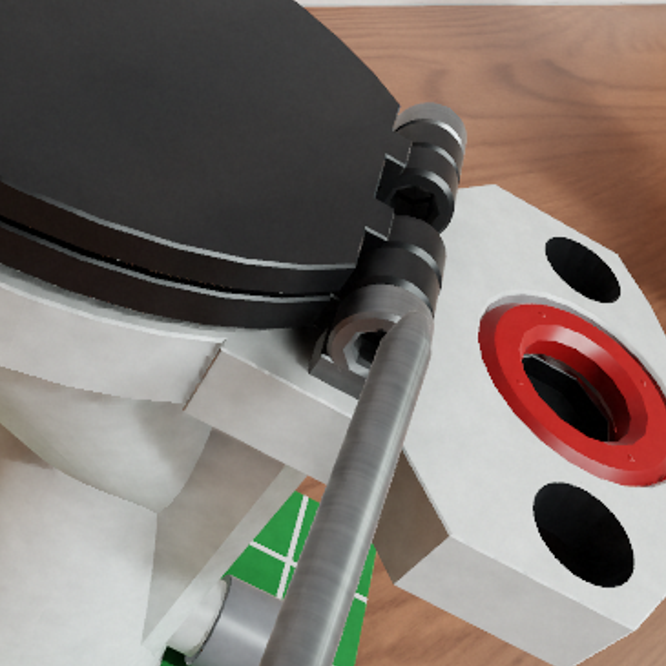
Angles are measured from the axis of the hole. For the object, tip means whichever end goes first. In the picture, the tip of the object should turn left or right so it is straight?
left
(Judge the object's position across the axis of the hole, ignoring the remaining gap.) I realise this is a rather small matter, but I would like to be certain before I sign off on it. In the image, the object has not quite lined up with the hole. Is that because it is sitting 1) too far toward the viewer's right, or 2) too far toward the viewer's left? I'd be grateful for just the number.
1
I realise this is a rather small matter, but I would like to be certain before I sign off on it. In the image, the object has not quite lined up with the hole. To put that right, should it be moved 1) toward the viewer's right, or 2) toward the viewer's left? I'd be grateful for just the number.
2
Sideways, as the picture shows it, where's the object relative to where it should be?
Too far right
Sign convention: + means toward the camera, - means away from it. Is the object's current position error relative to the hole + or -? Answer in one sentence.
The error is +.
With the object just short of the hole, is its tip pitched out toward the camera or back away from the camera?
Out toward the camera
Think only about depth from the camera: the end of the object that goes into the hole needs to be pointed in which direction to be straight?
Away from the camera
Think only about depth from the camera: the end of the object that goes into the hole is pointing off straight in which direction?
Toward the camera
